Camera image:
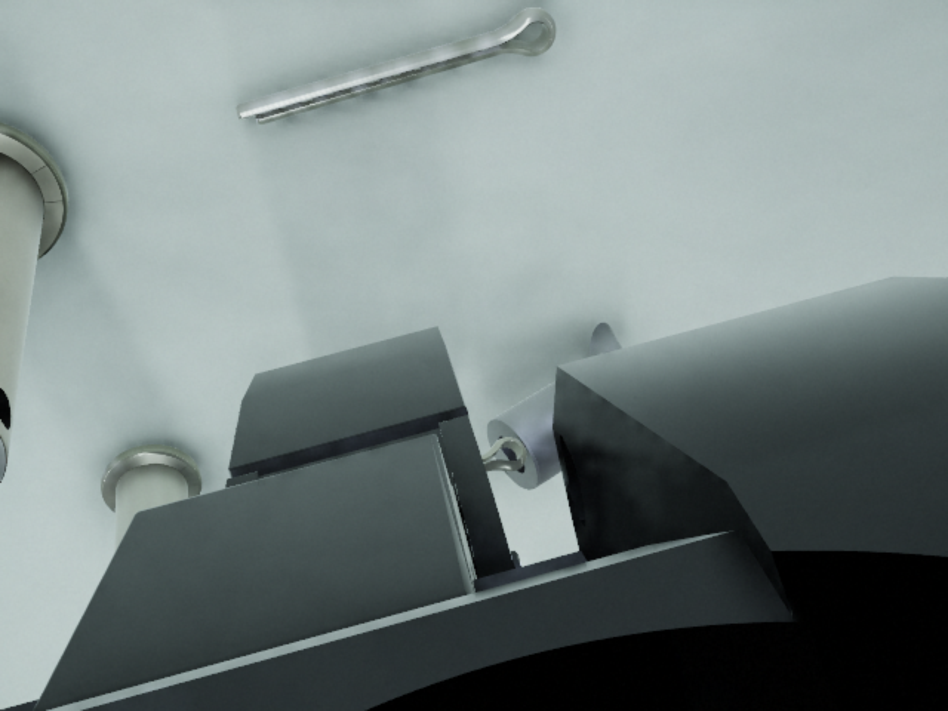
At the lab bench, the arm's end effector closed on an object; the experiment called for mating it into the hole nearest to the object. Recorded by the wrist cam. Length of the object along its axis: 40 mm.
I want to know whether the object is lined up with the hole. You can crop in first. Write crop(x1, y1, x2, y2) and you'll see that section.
crop(440, 390, 590, 540)
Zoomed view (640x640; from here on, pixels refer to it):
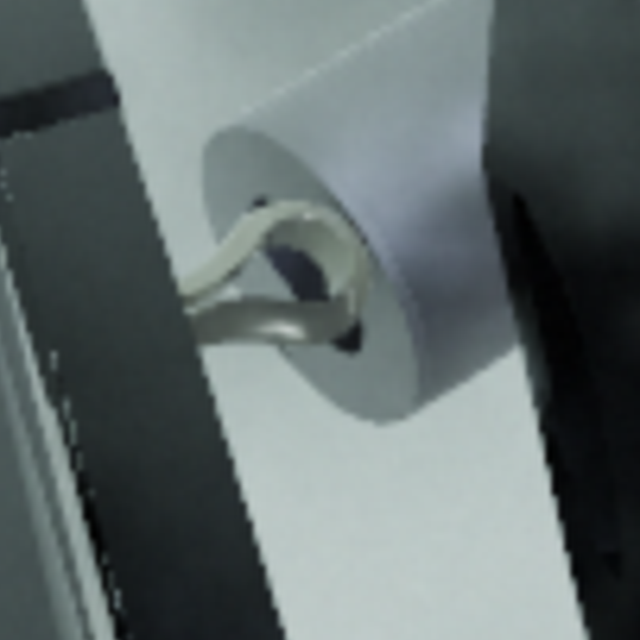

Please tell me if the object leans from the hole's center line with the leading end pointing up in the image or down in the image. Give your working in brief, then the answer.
Leading end at x=361, y=249
10 mm back along its center line: x=154, y=326
If it were straight, that would be at x=174, y=365
The difference has a component of 43.8 px up in the image
At about 24.11 px/mm, that's 43.8 / 24.11 = 1.8 mm
Its rear end leans asin(1.8 / 10) = 10° that way, so its leading end points down in the image
So: down

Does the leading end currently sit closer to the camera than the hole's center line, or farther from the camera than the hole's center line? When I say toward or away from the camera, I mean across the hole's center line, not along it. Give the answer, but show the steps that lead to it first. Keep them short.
Leading end at x=361, y=249, hole at x=306, y=276
Gap along the axis ≈ 0.1 mm
Pushed straight in, it lands at x=363, y=248
Its miss has a component of 62.6 px closer to the camera
Scale that way ≈ 9.46 px/mm
Offset = 62.6 / 9.46 = 6.6 mm
So: closer

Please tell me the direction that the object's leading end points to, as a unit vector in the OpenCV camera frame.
[0.87, -0.28, 0.39]

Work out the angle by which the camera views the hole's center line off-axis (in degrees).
66

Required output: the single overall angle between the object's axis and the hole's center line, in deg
10
